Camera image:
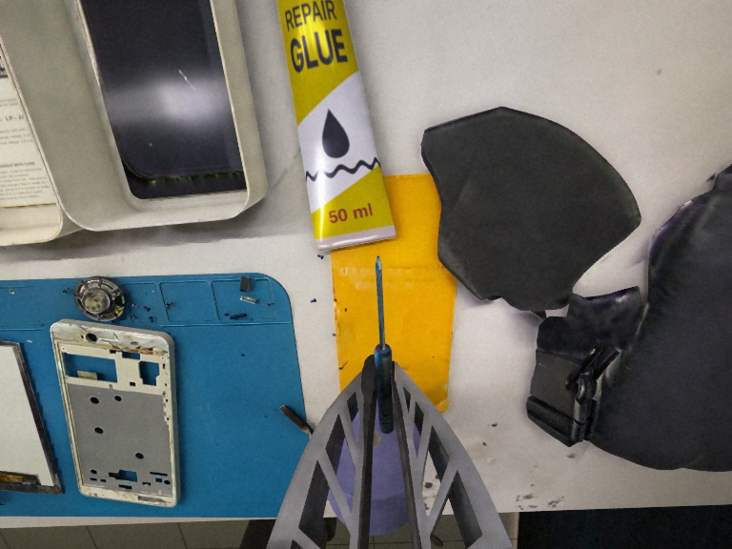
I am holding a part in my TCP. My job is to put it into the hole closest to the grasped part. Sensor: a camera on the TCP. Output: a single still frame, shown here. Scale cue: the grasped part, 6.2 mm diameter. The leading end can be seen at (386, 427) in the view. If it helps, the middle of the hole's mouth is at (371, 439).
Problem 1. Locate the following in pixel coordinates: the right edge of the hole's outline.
(379, 438)
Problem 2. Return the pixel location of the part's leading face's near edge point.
(387, 434)
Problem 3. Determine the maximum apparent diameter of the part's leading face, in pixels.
15
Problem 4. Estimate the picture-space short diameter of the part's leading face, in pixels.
14
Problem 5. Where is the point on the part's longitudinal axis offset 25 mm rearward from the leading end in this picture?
(384, 387)
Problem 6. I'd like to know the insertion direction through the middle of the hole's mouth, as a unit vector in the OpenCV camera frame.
[0.05, 0.82, 0.57]
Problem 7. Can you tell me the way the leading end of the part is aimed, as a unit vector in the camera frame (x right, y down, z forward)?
[0.06, 0.84, 0.53]
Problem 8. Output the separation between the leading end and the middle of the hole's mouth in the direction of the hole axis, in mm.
15
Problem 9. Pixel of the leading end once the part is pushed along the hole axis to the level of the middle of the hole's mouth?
(387, 447)
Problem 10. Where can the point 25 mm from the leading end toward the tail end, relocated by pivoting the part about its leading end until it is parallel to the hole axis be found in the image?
(385, 389)
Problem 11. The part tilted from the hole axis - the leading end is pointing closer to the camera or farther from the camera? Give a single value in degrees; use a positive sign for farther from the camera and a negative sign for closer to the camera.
-3
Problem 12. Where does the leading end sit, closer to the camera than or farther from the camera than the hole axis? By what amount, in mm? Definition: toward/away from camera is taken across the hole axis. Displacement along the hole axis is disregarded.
4 mm closer
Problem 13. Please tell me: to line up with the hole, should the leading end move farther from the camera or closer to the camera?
farther
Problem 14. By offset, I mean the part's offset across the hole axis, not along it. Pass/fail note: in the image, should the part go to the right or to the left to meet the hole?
To the left
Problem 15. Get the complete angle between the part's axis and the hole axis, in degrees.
3
